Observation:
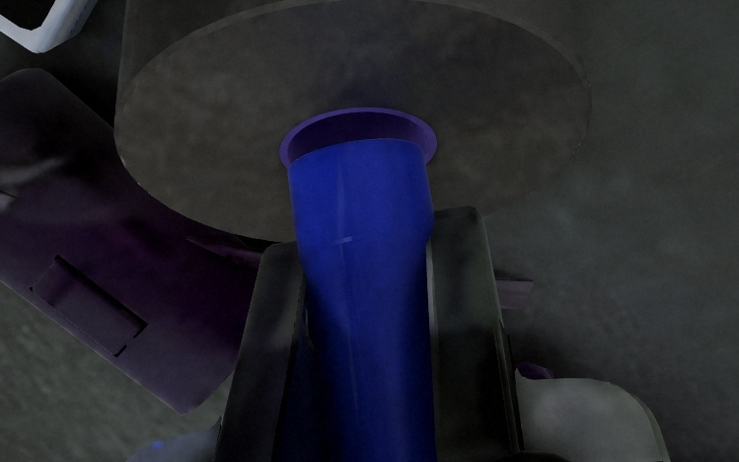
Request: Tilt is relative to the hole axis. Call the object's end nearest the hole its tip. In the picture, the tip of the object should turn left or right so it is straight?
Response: right
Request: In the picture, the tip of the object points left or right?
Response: left
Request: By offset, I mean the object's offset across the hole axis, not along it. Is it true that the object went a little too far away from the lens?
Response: No
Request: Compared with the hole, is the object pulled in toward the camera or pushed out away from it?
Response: Pulled in
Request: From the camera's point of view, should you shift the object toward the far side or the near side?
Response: The far side
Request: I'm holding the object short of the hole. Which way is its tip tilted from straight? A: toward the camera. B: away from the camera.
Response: A
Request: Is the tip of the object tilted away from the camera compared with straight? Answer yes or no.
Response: no
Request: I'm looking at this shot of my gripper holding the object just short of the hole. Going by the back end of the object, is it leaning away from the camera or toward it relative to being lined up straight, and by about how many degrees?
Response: Away from the camera, 13°
